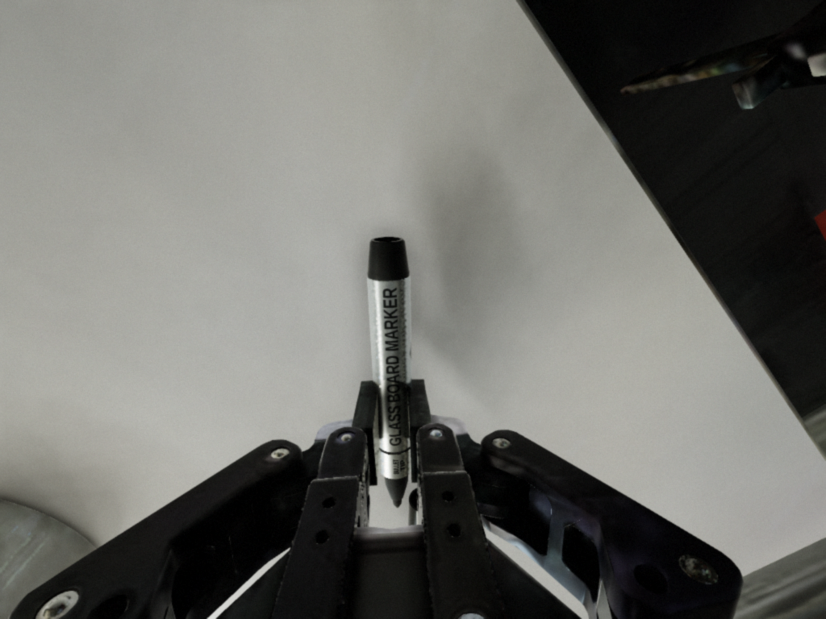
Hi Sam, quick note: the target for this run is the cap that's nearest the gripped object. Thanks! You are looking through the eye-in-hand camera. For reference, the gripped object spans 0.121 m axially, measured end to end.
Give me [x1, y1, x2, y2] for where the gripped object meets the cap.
[320, 399, 540, 619]
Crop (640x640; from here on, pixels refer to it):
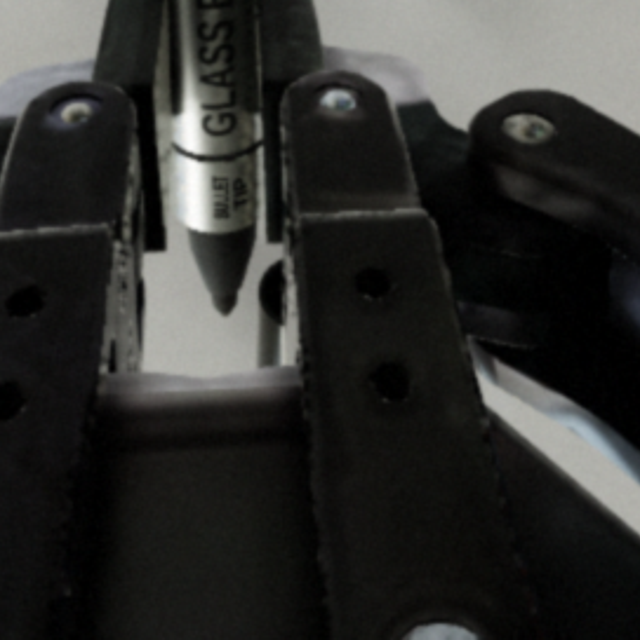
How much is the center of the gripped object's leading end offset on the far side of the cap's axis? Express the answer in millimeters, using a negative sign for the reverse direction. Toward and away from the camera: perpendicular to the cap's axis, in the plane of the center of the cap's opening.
-18.3
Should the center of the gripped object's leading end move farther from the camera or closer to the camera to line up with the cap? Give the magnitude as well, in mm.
Farther, 18.3 mm
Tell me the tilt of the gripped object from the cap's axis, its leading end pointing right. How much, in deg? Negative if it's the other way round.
-0.3
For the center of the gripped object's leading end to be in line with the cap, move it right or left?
Right
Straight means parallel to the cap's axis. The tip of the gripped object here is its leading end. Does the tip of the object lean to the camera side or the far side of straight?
It leans to the camera side, by 3.1°.
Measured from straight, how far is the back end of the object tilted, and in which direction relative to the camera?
3.1°, away from the camera
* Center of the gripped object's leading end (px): (225, 313)
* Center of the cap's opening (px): (301, 291)
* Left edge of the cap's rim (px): (263, 292)
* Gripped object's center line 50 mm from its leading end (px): (214, 44)
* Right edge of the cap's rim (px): (339, 289)
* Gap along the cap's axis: 17.7 mm
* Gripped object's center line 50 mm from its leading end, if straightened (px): (212, 56)
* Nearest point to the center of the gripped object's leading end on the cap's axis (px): (300, 217)
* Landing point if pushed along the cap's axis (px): (228, 391)
